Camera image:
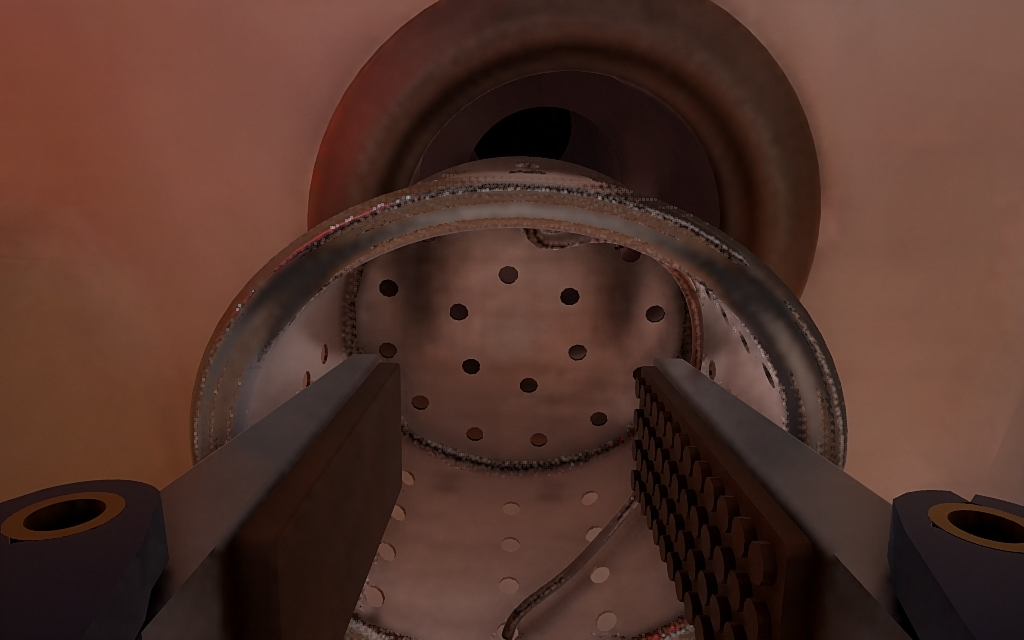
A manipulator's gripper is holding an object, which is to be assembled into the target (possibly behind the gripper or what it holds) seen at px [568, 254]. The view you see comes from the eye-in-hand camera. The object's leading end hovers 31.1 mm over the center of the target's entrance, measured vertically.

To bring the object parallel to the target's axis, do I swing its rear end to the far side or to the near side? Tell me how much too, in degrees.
near side, 2°
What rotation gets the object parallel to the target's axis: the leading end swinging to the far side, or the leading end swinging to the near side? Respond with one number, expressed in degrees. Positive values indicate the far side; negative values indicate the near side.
2
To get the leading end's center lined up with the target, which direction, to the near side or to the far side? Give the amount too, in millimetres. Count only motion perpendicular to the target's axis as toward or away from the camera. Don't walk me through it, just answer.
0 mm
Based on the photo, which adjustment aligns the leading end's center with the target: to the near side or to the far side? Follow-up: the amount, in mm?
0 mm
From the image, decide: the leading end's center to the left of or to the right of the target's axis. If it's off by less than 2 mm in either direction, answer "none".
left
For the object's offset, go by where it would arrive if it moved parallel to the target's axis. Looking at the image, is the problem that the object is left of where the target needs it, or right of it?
It's left of it.
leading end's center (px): (519, 331)
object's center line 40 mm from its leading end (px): (515, 483)
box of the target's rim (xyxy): [363, 34, 772, 428]
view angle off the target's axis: 20°
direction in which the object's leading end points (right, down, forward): [0.02, -0.46, 0.89]
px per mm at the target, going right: 4.6
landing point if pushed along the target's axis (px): (511, 270)
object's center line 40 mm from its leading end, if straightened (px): (537, 471)
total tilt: 5°
